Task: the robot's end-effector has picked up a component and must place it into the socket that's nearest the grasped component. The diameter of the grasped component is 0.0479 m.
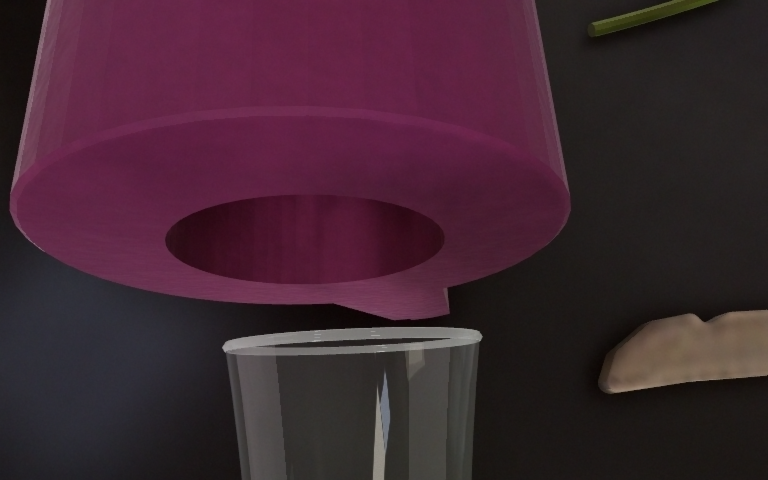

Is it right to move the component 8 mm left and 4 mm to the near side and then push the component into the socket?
No. Tilt the component's back end 5° to the near side, pivoting on its leading end. Then make that move, and guide it straight in.

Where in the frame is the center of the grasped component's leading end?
[354, 339]

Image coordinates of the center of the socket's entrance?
[309, 249]

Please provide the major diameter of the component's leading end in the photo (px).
260

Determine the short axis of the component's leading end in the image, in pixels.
19

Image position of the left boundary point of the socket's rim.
[170, 253]

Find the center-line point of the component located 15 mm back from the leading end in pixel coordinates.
[356, 422]

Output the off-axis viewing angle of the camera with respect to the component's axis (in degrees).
86

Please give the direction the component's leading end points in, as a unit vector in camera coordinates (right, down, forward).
[-0.05, -0.97, 0.24]

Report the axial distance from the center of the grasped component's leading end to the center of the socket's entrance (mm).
17

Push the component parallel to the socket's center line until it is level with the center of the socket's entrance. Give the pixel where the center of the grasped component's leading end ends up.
[351, 255]

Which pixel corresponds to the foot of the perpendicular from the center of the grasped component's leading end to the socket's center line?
[310, 337]

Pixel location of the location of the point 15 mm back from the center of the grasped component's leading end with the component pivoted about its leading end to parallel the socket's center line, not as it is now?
[357, 422]
